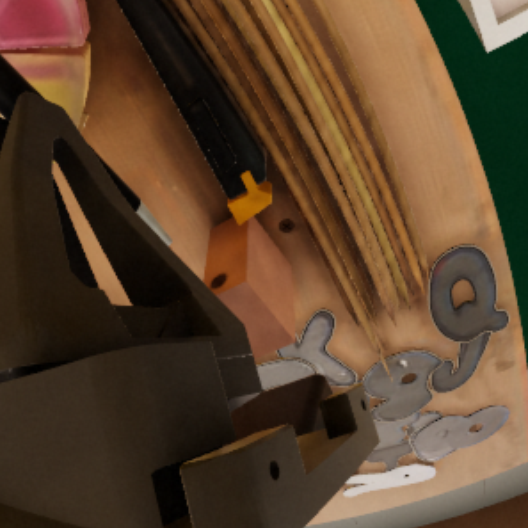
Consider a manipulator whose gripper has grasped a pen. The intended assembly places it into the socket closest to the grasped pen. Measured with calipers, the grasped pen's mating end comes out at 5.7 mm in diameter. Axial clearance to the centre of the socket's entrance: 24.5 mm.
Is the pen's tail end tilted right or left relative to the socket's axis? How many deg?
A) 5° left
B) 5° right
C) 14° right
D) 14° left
A
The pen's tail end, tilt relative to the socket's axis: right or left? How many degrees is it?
5° left
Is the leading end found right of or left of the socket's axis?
left
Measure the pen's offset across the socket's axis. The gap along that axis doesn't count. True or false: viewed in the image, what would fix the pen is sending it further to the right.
True
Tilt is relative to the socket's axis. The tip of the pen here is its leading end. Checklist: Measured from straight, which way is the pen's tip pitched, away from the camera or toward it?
The tip is pitched 11° away from the camera.
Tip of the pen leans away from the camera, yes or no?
Yes
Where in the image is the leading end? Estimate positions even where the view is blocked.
(170, 244)
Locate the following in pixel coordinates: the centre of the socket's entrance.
(218, 281)
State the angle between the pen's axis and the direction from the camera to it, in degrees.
55
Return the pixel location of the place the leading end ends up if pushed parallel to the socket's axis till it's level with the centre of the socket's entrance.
(212, 292)
